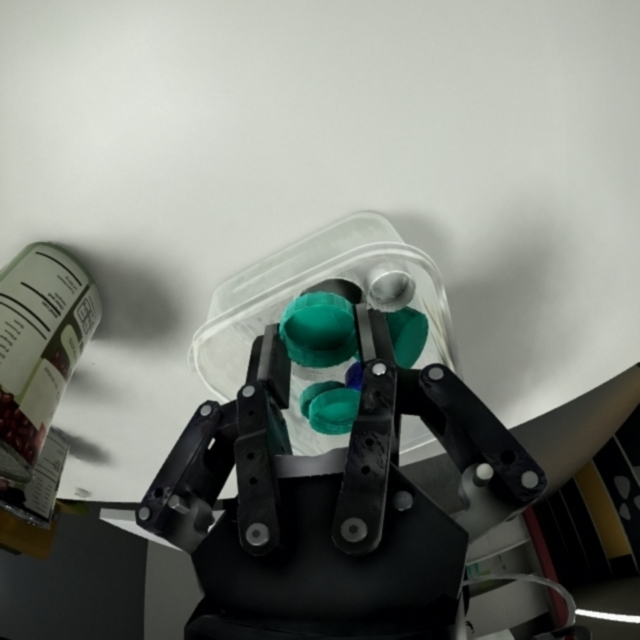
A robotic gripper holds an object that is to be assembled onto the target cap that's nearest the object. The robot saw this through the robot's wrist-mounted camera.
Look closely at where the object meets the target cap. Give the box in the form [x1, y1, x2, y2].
[230, 250, 390, 410]
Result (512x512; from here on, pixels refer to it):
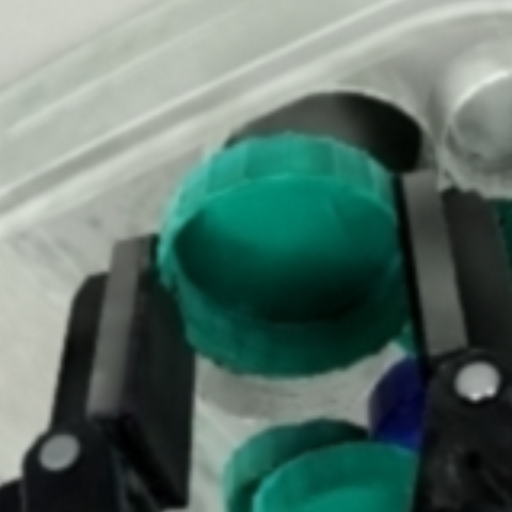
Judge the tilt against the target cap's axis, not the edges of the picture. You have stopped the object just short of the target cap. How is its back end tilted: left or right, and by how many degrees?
Left, 6°
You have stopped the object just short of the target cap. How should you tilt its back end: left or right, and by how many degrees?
Right, 6°
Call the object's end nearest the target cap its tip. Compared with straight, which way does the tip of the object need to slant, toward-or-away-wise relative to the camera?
Toward the camera
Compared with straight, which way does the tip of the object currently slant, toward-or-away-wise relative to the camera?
Away from the camera
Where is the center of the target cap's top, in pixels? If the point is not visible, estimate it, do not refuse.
(326, 189)
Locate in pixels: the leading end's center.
(289, 234)
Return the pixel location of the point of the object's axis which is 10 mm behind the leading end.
(290, 277)
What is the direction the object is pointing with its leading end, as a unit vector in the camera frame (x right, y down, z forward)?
[-0.01, -0.63, 0.77]
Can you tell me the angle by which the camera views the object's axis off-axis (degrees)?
40°
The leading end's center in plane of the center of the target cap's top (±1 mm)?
No
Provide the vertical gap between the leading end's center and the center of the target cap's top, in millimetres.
10 mm
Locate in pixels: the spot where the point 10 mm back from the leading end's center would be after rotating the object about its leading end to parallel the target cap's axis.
(297, 277)
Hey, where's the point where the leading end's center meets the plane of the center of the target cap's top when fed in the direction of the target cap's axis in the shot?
(282, 192)
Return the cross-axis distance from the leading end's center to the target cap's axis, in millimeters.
7 mm
